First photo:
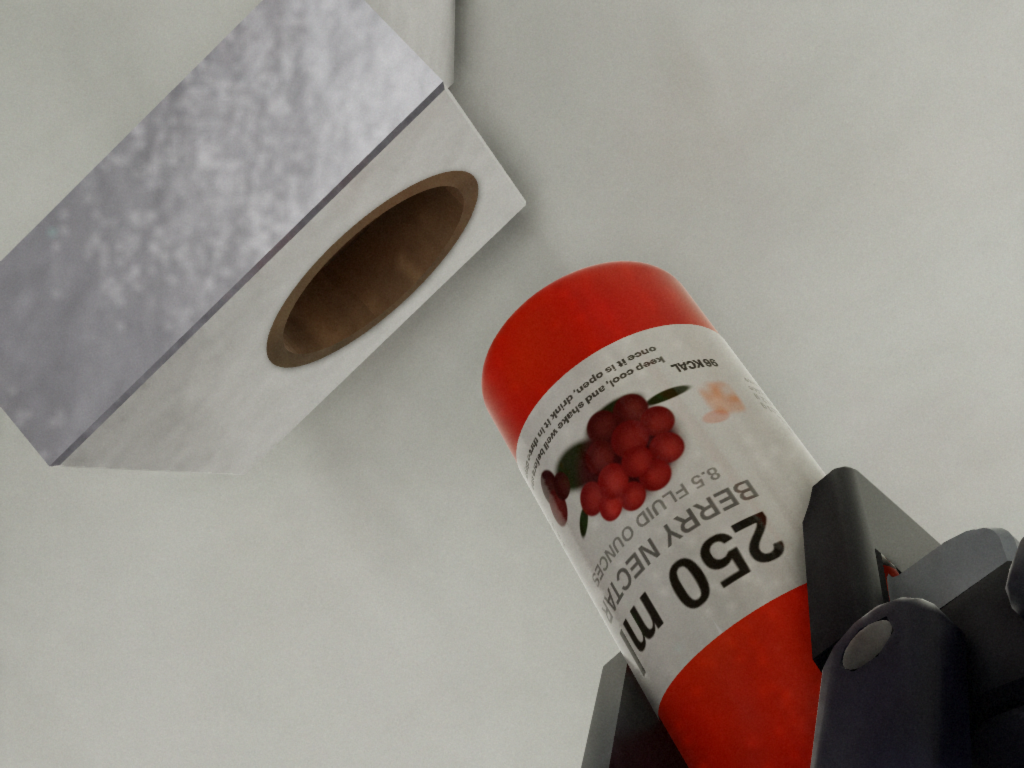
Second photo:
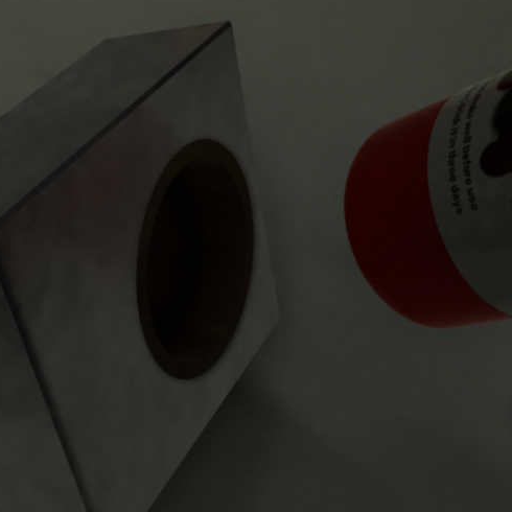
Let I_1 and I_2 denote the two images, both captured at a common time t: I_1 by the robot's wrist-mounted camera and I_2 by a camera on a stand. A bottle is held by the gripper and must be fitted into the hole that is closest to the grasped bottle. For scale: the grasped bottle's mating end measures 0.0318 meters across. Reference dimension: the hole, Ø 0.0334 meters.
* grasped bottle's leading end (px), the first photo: (576, 337)
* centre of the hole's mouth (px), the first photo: (375, 272)
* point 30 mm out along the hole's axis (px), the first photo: (516, 425)
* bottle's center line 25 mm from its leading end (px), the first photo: (664, 470)
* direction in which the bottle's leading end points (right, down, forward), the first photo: [-0.41, -0.70, 0.58]
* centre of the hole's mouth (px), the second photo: (201, 261)
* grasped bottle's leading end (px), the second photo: (407, 229)
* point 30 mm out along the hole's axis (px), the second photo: (401, 276)
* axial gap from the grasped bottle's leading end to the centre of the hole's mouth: 26.7 mm
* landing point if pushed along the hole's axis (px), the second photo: (239, 223)
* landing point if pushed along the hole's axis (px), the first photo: (450, 204)
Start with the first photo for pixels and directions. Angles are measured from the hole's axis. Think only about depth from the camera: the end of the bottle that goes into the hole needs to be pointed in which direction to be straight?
Toward the camera
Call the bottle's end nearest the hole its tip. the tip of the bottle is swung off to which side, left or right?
right
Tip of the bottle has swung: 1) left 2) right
2
